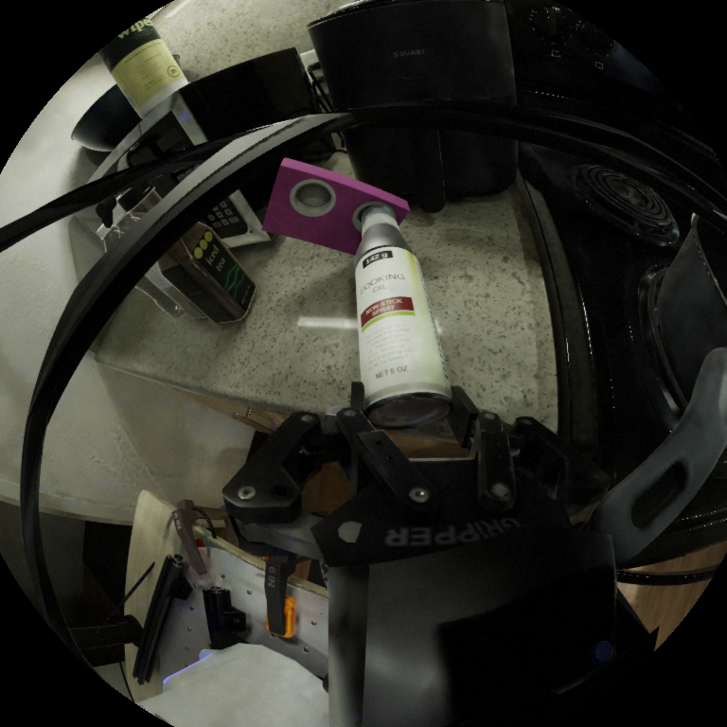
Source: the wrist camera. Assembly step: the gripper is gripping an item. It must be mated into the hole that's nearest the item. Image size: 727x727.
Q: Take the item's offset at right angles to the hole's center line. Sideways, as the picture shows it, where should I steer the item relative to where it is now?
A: Further left
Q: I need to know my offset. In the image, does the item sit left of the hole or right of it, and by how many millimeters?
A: Right of it, 3.5 mm
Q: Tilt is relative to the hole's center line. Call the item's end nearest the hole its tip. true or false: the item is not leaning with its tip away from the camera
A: false
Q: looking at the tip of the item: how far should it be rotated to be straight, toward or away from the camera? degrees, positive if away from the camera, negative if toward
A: -4°
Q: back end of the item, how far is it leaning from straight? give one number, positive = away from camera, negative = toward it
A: -4°
